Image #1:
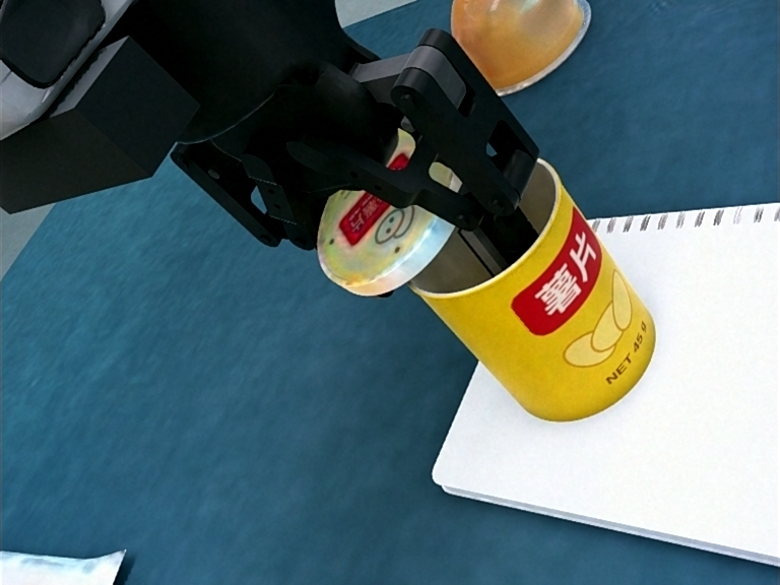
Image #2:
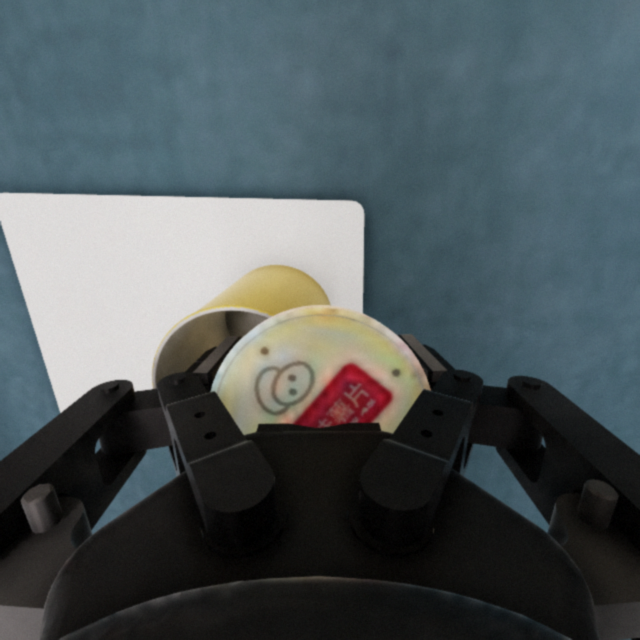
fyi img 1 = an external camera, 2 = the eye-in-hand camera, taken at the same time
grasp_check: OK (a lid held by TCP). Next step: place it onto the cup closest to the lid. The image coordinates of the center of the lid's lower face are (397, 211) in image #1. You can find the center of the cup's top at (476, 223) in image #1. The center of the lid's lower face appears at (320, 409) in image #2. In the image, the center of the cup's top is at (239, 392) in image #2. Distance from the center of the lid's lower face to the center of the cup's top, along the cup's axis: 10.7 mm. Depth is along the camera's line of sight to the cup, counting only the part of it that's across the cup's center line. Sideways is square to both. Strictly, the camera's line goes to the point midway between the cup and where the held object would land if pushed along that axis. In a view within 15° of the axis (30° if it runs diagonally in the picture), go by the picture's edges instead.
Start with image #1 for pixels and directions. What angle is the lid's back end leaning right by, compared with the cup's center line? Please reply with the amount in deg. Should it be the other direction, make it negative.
-12
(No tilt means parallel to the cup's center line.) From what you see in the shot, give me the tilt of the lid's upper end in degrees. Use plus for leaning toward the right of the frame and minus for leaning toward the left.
-12°
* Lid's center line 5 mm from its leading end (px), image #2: (320, 415)
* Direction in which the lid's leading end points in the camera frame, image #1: [0.68, 0.42, 0.60]
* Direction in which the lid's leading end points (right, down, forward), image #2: [-0.01, -0.13, 0.99]
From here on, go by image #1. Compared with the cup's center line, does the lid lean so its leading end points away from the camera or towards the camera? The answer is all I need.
Away
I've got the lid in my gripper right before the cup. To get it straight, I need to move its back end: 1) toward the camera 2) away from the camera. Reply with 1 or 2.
2
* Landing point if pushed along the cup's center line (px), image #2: (322, 392)
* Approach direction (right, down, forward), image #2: [0.06, -0.33, 0.94]
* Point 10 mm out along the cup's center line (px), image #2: (231, 407)
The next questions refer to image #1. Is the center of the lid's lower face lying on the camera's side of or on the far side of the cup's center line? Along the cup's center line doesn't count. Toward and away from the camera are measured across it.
Far side
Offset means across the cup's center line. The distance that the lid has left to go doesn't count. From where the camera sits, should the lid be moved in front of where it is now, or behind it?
in front
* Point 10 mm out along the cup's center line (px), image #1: (462, 205)
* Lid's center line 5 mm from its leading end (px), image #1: (388, 204)
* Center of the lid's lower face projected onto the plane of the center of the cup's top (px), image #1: (413, 229)
